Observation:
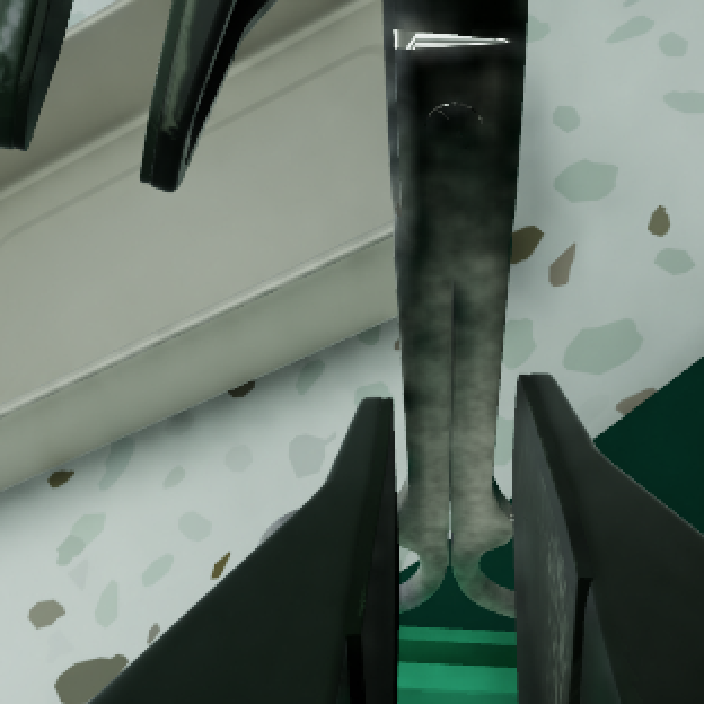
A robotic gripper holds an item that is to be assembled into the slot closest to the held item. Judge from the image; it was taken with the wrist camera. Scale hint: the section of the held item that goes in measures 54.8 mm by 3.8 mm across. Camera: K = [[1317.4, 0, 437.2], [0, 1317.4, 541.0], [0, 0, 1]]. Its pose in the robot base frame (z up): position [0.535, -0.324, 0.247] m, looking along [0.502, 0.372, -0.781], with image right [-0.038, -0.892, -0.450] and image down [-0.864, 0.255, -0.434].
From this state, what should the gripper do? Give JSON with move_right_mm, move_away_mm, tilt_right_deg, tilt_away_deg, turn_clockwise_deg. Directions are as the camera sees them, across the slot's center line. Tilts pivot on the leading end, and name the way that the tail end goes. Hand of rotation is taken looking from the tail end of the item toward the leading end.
{"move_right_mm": 2.4, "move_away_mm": -1.4, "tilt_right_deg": 2, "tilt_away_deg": 11, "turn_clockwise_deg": 1}
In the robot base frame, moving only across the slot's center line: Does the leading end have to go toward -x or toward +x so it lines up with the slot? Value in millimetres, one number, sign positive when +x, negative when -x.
-1.6
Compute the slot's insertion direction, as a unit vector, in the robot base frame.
[-0.24, 0.49, -0.84]
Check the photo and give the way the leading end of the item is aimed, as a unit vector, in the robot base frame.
[-0.05, 0.45, -0.89]
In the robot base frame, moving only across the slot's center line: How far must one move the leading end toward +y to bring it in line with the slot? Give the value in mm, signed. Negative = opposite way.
-2.1
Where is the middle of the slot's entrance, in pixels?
x=461, y=653
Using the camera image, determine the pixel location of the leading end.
x=449, y=614
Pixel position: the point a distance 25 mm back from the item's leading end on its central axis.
x=450, y=521
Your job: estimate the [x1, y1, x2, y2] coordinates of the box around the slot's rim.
[279, 633, 642, 674]
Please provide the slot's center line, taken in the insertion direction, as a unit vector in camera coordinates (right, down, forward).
[-0.06, 0.69, 0.72]
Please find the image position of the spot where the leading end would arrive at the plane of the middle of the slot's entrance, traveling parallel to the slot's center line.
x=446, y=645
